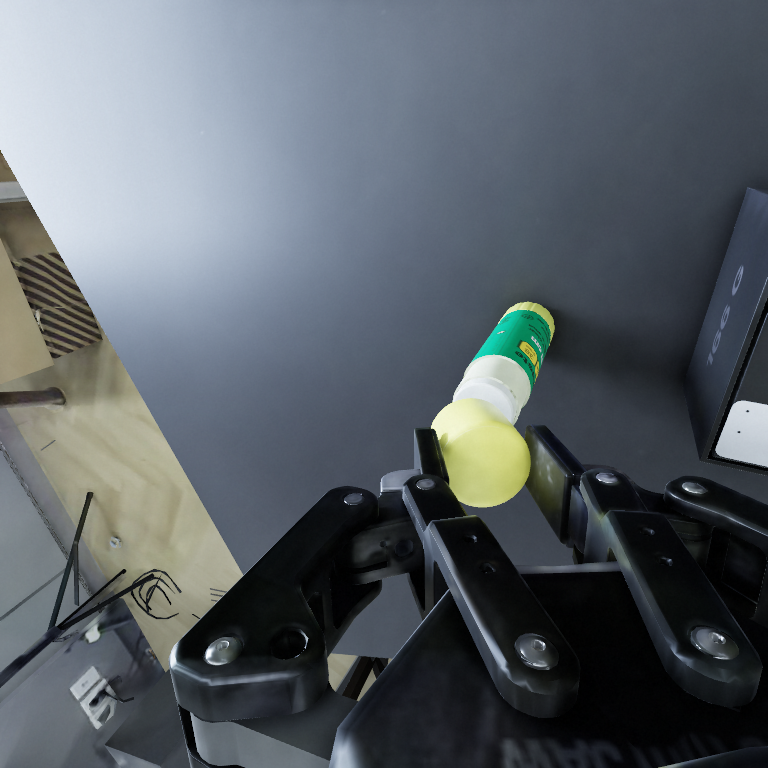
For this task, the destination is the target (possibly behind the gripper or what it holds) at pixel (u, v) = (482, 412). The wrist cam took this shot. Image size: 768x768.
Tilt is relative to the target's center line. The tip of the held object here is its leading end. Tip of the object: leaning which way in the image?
Left
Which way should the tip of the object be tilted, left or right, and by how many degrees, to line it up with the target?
Right, 18 degrees
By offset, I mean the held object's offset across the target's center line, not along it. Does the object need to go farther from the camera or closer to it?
Closer to the camera, by 5 mm.
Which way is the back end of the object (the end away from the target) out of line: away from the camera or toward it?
Toward it
